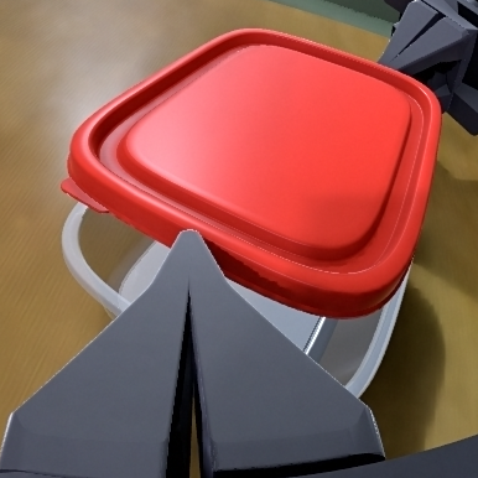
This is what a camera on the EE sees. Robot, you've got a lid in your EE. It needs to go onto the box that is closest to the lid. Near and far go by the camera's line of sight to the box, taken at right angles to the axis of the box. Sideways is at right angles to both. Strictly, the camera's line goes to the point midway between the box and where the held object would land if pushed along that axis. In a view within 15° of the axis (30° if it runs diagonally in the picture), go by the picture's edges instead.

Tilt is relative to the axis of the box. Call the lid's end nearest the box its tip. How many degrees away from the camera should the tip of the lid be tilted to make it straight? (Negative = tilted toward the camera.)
3°
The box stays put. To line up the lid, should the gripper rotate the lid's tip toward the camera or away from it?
Rotate the tip 3° away from the camera.
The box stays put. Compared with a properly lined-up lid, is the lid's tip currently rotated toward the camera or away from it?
The tip is rotated 3° toward the camera.
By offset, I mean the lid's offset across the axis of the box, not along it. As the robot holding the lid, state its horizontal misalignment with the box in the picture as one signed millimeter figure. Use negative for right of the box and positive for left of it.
+8 mm
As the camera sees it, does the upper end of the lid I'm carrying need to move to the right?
Yes
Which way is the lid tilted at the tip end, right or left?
Right
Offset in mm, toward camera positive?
-19 mm
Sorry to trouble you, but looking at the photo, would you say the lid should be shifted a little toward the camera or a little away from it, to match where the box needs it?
toward
